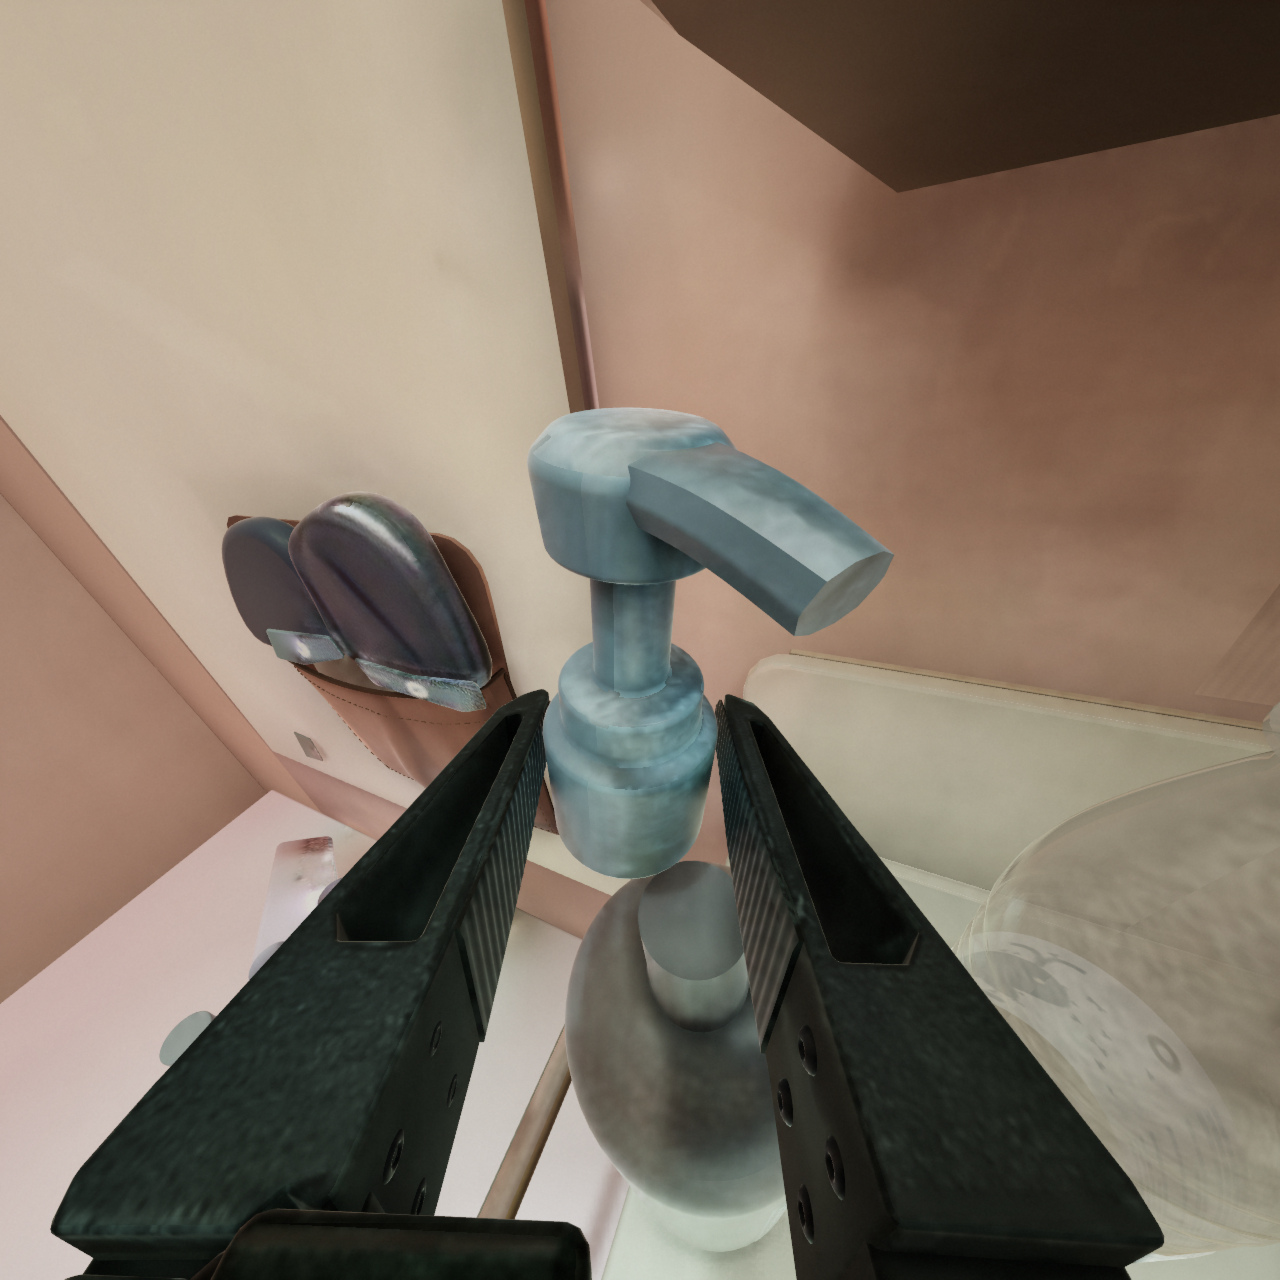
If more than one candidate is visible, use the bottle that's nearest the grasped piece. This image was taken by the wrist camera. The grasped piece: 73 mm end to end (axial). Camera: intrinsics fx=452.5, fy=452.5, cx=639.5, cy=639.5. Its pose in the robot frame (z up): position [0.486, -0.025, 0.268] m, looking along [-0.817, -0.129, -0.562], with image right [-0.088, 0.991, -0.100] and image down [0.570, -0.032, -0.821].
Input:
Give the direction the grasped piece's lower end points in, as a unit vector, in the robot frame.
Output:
[-0.03, -0.13, -0.99]

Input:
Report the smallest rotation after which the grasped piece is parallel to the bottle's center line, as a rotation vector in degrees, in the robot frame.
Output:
[7, -1, 0]

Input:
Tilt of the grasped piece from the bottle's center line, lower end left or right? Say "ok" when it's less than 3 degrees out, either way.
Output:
Left

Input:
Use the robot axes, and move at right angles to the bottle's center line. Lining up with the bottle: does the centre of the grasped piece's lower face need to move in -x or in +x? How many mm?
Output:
9 mm +x

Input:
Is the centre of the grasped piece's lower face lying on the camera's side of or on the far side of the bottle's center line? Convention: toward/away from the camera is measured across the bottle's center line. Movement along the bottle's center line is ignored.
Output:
Far side

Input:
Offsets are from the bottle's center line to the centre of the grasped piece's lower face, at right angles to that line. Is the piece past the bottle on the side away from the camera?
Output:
Yes

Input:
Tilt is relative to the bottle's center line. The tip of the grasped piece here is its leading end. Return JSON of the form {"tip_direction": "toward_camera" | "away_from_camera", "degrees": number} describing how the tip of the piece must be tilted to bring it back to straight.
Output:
{"tip_direction": "toward_camera", "degrees": 3}

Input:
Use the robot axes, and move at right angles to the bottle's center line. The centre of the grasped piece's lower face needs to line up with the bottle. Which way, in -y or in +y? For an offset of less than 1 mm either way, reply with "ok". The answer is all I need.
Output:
+y
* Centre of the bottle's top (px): (693, 914)
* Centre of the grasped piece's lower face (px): (629, 806)
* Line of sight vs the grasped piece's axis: 33 degrees
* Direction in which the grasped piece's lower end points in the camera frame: [-0.02, 0.80, 0.59]
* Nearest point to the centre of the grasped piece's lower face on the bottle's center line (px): (689, 852)
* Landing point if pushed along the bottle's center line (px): (640, 869)
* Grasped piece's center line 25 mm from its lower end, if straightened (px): (612, 717)
